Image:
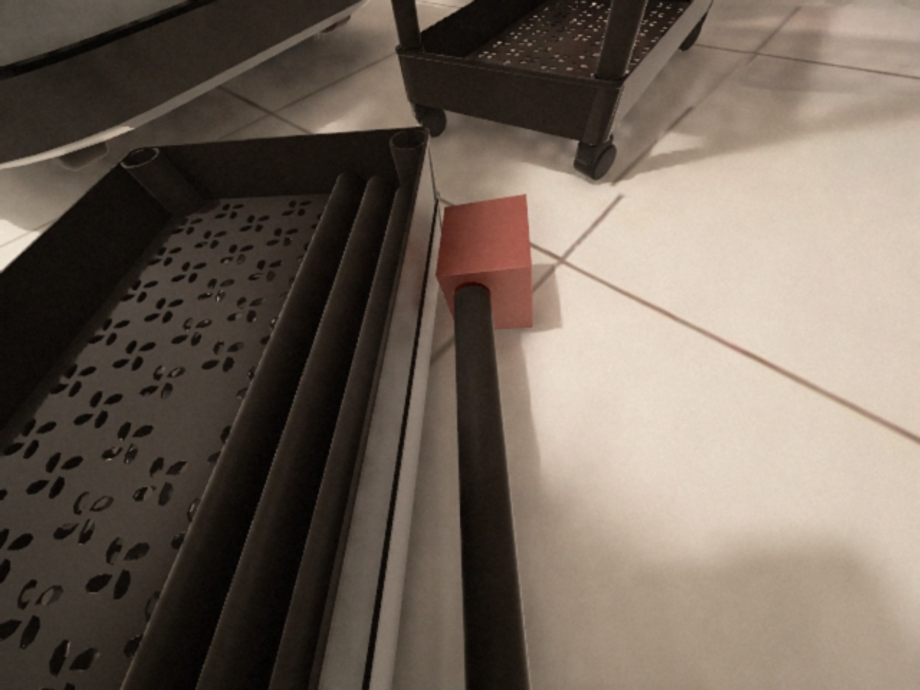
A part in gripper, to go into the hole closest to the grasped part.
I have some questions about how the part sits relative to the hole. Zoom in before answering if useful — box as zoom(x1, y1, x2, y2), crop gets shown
zoom(380, 220, 560, 400)
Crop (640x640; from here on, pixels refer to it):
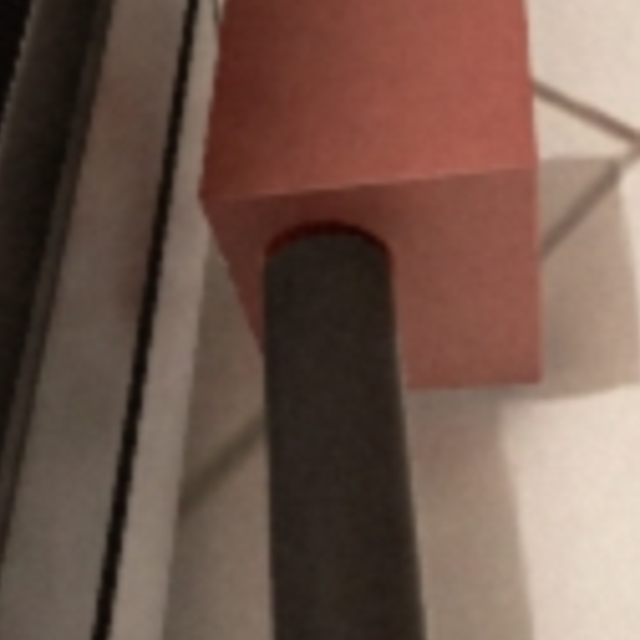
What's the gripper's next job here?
Tilt the part's tail end 5° to the left, pivoting on its leading end. Shift the part 4.5 mm further from the camera. Then slide it straight in.
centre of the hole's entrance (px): (326, 267)
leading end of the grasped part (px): (326, 276)
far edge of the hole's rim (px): (324, 309)
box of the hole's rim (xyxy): [259, 220, 395, 309]
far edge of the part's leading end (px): (324, 315)
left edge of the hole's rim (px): (258, 264)
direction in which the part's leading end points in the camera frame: [-0.03, -0.87, 0.49]
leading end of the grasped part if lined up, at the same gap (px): (325, 296)
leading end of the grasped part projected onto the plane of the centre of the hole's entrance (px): (328, 247)
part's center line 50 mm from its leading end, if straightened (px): (309, 607)
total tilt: 5°
